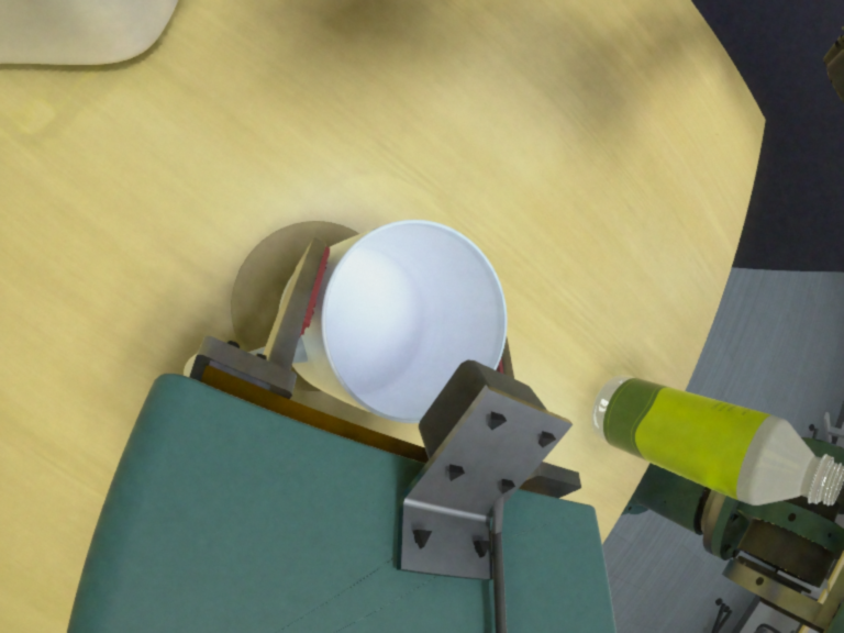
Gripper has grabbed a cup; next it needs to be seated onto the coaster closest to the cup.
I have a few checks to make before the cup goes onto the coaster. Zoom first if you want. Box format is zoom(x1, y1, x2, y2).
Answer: zoom(160, 120, 580, 540)
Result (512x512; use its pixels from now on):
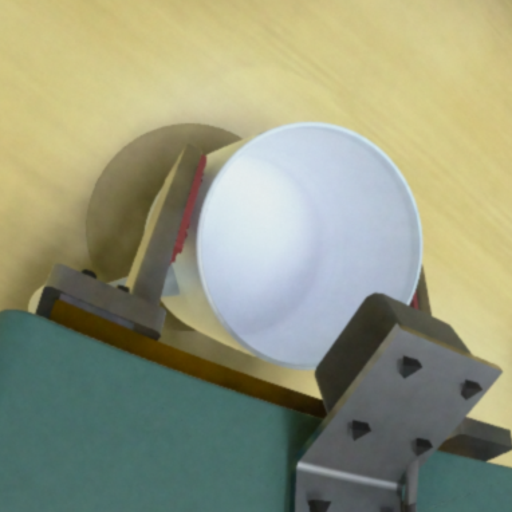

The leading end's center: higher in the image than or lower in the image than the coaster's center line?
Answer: lower

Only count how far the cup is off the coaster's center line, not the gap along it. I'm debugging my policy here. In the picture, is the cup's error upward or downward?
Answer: Downward

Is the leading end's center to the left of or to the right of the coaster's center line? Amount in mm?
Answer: 18.7 mm right

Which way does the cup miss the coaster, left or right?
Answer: right

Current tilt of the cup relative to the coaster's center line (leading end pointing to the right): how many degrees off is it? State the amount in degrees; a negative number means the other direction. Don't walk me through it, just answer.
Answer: -3

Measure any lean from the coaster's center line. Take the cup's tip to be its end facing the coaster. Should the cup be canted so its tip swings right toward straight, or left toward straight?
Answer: Right

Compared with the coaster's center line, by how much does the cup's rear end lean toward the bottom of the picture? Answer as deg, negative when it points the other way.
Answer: -6
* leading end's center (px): [235, 244]
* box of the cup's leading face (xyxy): [143, 153, 318, 336]
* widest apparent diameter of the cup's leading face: 184 px
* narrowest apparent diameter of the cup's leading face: 175 px
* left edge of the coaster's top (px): [85, 232]
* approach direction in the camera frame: [-0.38, -0.10, 0.92]
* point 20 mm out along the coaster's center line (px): [197, 232]
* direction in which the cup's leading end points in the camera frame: [-0.43, 0.00, 0.90]

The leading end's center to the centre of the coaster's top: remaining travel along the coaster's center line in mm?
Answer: Hard to tell from nearly end-on: about 5 to 31 mm. A look from the side would settle it.
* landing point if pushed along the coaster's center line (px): [229, 242]
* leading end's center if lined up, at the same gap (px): [195, 230]
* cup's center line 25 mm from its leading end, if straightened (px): [249, 251]
